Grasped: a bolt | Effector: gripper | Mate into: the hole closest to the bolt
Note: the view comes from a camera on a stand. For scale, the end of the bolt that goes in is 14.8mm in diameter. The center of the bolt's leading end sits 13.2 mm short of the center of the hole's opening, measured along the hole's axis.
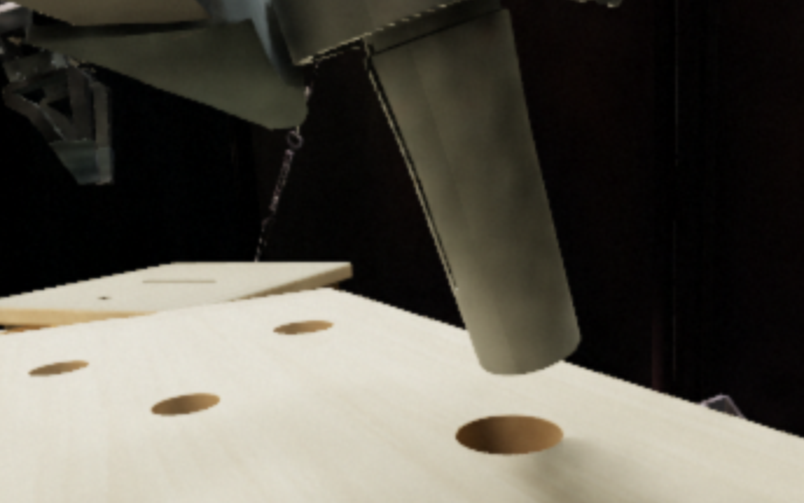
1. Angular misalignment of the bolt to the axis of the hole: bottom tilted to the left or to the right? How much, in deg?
right, 13 deg
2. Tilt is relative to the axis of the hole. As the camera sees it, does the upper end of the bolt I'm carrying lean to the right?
No
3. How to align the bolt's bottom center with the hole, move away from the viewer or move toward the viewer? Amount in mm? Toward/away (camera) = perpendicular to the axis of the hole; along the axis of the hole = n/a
away, 2.6 mm
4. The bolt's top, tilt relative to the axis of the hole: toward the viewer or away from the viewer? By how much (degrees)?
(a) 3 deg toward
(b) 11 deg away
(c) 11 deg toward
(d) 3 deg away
c
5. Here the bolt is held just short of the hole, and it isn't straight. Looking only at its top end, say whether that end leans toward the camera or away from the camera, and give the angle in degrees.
Toward the camera, 11°
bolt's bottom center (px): [529, 350]
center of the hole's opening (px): [509, 433]
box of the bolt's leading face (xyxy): [479, 325, 581, 377]
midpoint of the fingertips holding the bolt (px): [424, 22]
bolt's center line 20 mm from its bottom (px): [488, 215]
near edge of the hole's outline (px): [508, 455]
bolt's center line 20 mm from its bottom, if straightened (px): [523, 205]
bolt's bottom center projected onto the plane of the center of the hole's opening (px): [532, 440]
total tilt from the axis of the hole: 17 deg
